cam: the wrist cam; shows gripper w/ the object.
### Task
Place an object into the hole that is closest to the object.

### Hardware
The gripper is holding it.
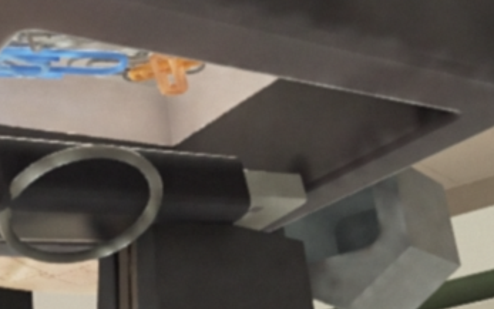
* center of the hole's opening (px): (329, 220)
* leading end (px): (276, 203)
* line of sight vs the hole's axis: 27°
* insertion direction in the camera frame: [0.52, 0.26, 0.81]
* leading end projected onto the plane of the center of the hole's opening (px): (342, 227)
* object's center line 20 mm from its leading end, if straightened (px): (201, 175)

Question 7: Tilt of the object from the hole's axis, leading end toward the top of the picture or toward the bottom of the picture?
up

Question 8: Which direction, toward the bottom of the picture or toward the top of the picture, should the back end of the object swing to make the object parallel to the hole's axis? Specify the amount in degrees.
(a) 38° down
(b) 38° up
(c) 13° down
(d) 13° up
d

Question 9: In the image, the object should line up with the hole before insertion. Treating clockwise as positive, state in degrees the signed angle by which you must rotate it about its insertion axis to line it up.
+6°

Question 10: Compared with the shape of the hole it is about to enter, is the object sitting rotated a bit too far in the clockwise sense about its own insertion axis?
No

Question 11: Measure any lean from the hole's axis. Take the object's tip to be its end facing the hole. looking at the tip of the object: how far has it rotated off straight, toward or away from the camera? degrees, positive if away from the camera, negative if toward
-15°

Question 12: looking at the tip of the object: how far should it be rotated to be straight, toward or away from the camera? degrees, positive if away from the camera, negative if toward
+15°

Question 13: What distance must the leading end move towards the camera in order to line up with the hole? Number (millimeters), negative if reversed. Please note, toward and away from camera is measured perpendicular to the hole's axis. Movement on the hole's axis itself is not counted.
-2.7

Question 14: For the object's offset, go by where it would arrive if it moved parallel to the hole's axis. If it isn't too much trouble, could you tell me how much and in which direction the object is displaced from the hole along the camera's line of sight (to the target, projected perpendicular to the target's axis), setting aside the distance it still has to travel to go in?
2.7 mm toward the camera
